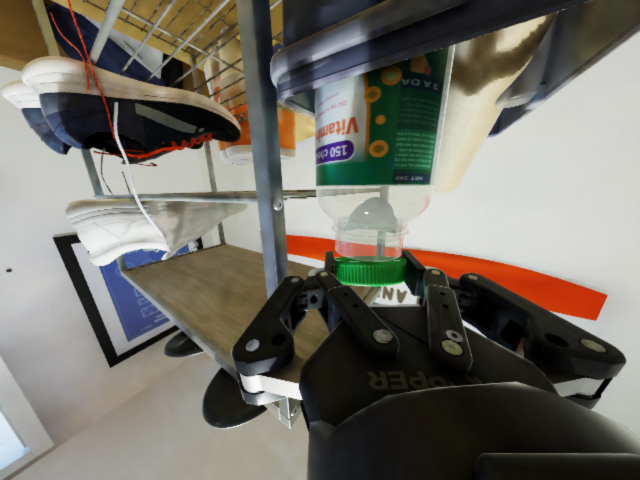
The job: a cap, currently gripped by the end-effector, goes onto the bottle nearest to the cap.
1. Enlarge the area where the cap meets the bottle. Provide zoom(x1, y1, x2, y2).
zoom(310, 230, 430, 350)
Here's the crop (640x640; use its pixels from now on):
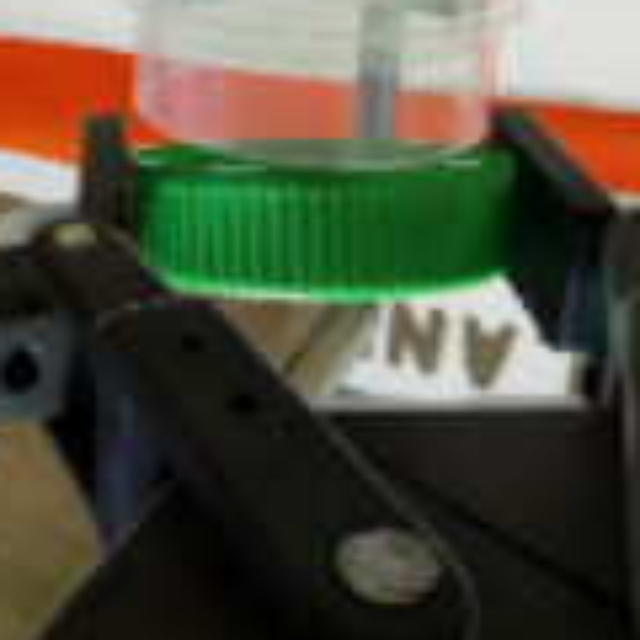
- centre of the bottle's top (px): [305, 106]
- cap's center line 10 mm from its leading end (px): [303, 216]
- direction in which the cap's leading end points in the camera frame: [-0.02, -1.00, 0.02]
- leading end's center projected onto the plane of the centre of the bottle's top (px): [305, 95]
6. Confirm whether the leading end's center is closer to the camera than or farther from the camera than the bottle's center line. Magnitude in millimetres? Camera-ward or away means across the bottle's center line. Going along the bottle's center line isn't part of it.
Can't tell exactly from this view: somewhere between 4.0 mm farther and 15.0 mm farther. I'd look again from closer, or from another side.
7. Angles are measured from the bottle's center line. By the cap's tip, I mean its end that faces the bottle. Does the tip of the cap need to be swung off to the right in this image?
Yes.
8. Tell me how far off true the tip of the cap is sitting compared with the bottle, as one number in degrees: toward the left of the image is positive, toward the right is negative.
5°
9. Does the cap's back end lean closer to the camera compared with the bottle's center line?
yes
